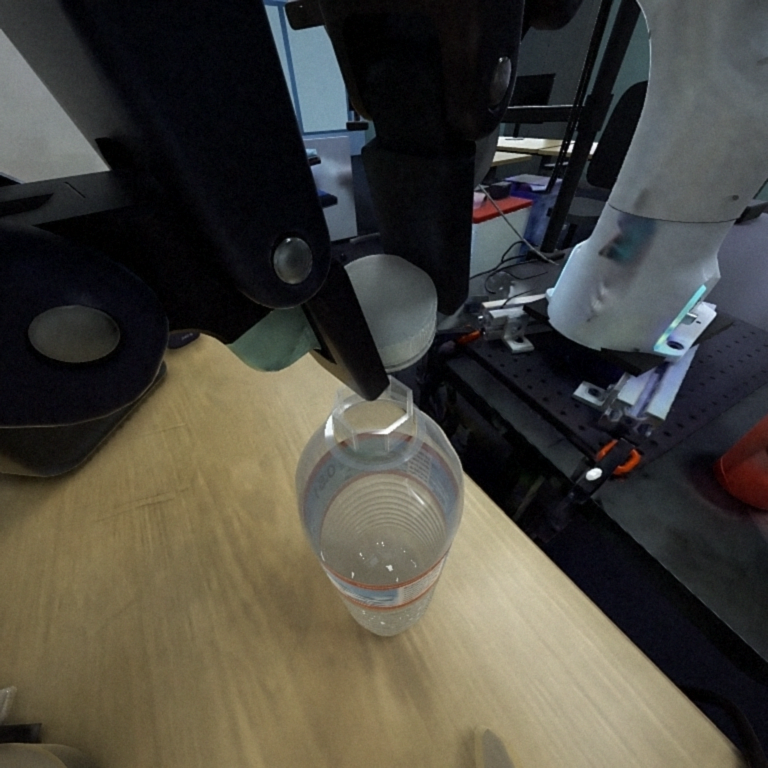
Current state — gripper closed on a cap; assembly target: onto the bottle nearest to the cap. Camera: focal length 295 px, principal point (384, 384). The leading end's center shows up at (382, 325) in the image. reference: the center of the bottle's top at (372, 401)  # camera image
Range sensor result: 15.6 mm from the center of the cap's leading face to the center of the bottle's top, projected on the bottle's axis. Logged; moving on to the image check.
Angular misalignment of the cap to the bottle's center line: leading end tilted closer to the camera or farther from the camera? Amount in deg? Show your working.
If it were straight, the cap would be seen about 57° from end-on
It's seen about 33° from end-on
Its tail end leans 57 - 33 = 24° closer to the camera, so its leading end points farther from the camera
Final answer: 24 degrees farther

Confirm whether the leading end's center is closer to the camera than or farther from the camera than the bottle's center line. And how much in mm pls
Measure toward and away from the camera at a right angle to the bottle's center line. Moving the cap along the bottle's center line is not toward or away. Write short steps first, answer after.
Leading end at (382, 325), bottle at (372, 401)
Gap along the axis ≈ 15.6 mm
Pushed straight on, it lands at (384, 368)
Its miss has a component of 32.2 px farther from the camera
Scale that way ≈ 2.34 px/mm
Offset = 32.2 / 2.34 = 13.8 mm
Final answer: 13.8 mm farther

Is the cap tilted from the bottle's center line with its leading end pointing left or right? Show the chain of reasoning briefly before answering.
Leading end at (382, 325)
10 mm back along its center line: (379, 302)
If it were straight, that would be at (381, 291)
The difference has a component of 2.4 px left
At about 4.02 px/mm, that's 2.4 / 4.02 = 0.6 mm
Its tail end leans asin(0.6 / 10) = 3° that way, so its leading end points right
Final answer: right

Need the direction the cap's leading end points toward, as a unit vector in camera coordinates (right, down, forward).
[0.07, 0.37, 0.93]

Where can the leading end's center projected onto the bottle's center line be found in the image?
(369, 357)
